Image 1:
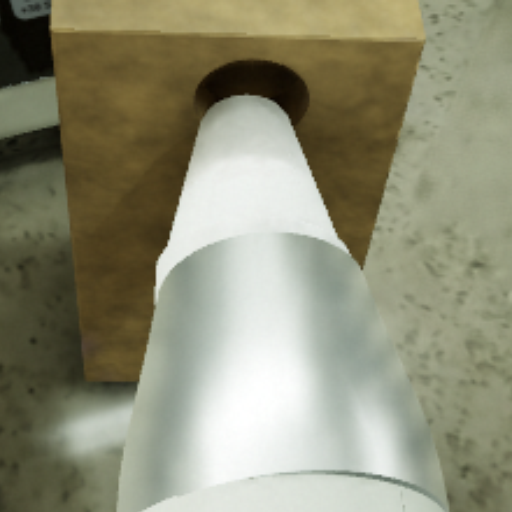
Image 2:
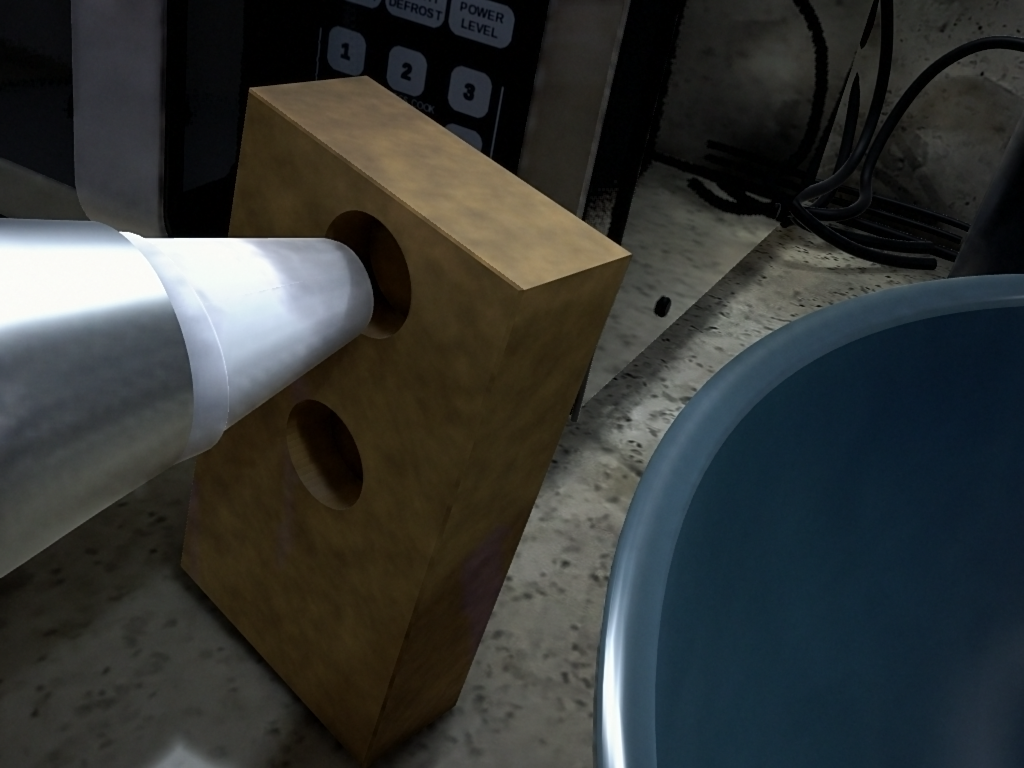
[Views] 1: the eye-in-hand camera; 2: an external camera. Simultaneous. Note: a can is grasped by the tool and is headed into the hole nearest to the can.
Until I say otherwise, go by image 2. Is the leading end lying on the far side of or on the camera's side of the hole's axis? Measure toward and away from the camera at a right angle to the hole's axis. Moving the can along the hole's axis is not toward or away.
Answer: Far side
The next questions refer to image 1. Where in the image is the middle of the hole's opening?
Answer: [251, 101]
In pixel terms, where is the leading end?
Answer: [244, 119]
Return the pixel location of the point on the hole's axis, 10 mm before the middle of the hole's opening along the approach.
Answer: [254, 138]
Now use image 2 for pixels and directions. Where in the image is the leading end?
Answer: [348, 286]
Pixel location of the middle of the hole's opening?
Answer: [365, 275]
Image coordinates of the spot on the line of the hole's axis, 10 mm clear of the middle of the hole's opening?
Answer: [321, 287]
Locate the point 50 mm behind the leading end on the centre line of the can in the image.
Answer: [84, 361]
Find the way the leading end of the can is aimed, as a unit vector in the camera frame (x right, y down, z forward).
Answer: [0.66, -0.28, 0.70]
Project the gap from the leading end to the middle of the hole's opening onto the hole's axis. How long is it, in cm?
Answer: 0.2 cm
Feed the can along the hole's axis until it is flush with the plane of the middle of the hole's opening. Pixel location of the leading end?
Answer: [357, 284]
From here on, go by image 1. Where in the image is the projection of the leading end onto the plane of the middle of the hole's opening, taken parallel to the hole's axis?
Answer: [243, 111]
